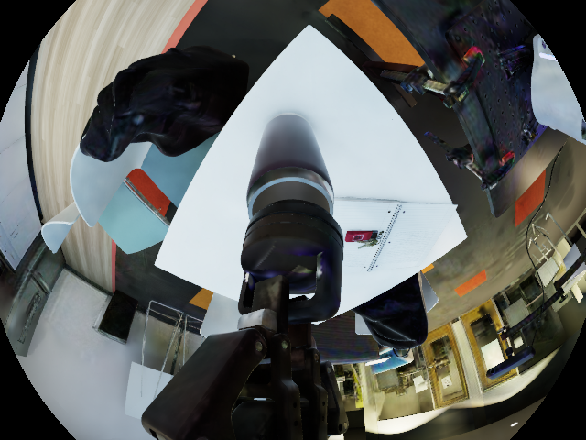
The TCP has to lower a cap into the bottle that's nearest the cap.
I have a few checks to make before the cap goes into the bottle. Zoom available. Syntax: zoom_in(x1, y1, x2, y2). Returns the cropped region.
zoom_in(210, 150, 380, 320)
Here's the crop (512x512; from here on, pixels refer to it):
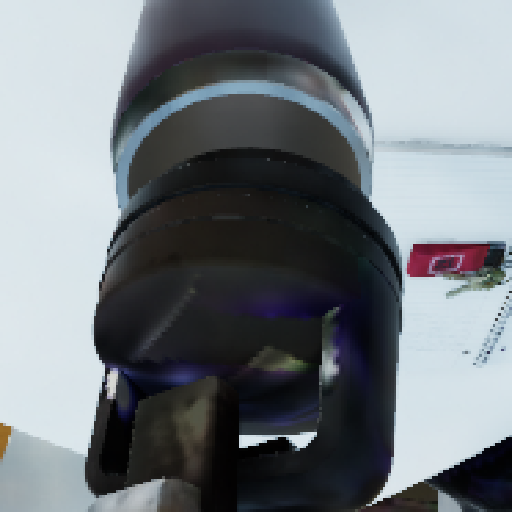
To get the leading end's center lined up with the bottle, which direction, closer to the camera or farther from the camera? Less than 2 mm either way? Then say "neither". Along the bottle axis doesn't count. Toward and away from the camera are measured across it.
neither
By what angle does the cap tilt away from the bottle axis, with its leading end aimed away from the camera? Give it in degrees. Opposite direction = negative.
-2
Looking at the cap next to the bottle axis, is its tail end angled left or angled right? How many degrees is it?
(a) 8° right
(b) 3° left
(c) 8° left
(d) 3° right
c
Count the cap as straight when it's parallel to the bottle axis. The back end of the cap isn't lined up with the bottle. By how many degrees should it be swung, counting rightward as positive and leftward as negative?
+8°
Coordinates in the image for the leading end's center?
[258, 248]
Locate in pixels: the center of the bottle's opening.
[243, 193]
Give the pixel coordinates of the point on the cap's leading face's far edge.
[261, 324]
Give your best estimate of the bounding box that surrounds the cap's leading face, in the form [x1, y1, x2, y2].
[134, 147, 385, 324]
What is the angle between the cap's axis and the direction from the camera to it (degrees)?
47
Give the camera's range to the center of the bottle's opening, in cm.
19.1 cm
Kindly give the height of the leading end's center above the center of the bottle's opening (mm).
22.6
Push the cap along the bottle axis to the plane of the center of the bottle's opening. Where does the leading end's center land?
[255, 194]
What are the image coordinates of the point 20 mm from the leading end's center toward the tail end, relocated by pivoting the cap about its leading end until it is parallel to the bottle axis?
[261, 305]
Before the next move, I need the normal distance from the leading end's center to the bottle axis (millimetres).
3.4
